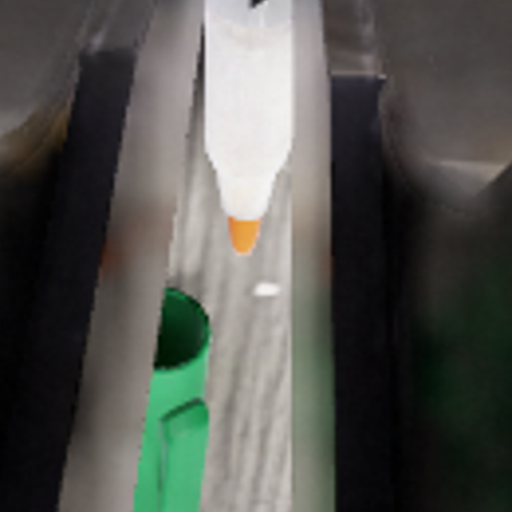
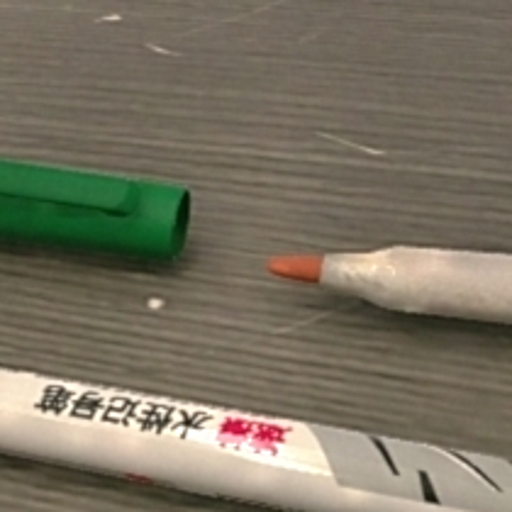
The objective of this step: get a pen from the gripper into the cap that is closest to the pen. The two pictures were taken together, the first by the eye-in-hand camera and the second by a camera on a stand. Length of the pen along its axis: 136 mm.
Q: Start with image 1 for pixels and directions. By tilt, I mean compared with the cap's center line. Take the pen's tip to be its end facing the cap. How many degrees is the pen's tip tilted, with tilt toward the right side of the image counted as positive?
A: 4°
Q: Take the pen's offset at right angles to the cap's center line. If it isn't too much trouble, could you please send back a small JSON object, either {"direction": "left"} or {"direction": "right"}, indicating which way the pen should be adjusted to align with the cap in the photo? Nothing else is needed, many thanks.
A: {"direction": "left"}
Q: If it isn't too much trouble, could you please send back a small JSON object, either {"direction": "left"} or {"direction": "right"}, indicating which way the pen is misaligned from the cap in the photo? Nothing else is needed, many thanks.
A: {"direction": "right"}
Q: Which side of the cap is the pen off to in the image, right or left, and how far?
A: Right, 7.3 mm
